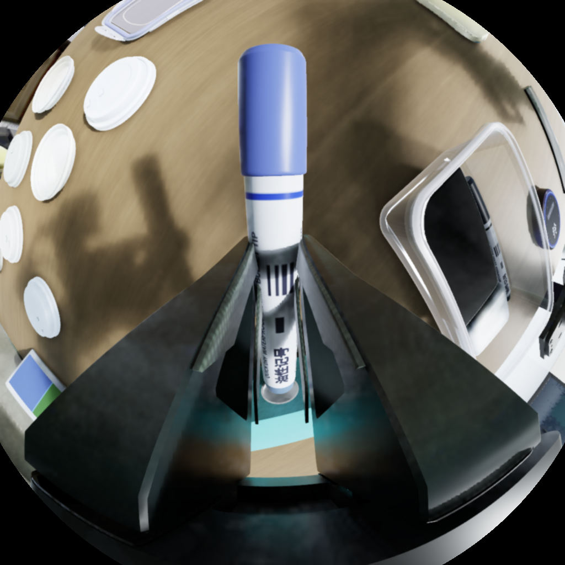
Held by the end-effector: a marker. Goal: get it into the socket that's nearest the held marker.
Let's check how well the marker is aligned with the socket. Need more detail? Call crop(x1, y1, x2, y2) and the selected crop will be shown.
crop(220, 310, 360, 450)
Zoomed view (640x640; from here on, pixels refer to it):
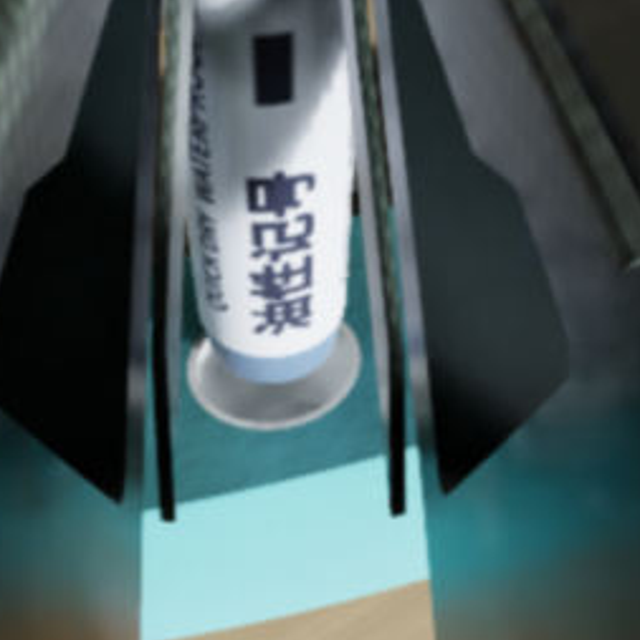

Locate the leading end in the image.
[273, 339]

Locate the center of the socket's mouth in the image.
[273, 362]

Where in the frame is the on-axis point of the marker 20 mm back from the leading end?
[268, 242]

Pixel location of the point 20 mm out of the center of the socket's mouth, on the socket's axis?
[253, 267]

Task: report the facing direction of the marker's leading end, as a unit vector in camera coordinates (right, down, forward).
[0.01, 0.85, 0.52]

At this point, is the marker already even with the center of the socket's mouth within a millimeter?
Yes

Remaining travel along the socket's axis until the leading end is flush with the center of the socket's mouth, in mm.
0.7 mm

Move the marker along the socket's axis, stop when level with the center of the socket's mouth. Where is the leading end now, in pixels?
[273, 342]

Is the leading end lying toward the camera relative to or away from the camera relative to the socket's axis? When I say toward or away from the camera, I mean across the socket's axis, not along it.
Away

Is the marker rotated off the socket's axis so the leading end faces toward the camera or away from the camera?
Away

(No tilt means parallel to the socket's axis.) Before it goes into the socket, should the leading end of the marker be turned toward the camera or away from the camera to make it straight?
toward

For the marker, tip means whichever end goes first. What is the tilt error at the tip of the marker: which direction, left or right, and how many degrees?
Left, 5°

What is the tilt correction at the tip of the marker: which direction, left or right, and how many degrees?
Right, 5°
